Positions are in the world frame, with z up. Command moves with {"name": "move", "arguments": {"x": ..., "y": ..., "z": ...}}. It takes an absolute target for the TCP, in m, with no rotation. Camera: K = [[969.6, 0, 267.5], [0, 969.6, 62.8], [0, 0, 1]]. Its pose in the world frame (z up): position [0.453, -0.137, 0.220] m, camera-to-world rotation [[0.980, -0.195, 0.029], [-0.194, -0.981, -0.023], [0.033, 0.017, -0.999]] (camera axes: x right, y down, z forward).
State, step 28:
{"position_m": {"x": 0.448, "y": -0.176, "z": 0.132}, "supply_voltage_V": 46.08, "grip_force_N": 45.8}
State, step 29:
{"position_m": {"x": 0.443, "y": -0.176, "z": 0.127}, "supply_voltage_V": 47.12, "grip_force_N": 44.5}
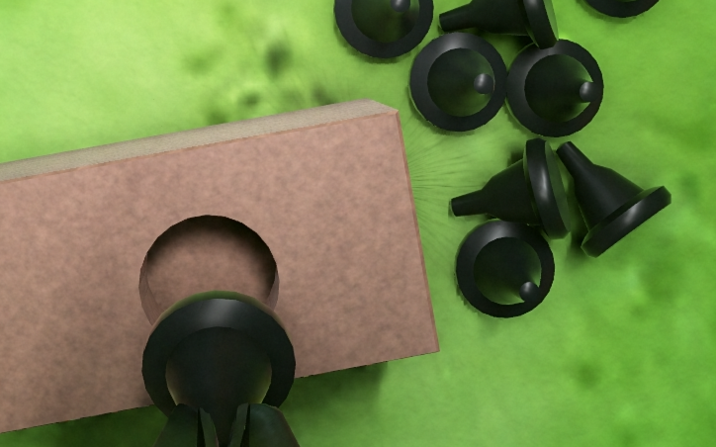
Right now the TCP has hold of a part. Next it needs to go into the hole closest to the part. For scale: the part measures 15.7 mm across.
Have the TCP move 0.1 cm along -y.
{"name": "move", "arguments": {"x": 0.443, "y": -0.177, "z": 0.127}}
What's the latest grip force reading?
44.5 N
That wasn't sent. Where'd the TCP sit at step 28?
{"x": 0.448, "y": -0.176, "z": 0.132}
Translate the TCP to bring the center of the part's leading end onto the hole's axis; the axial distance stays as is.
{"name": "move", "arguments": {"x": 0.442, "y": -0.174, "z": 0.127}}
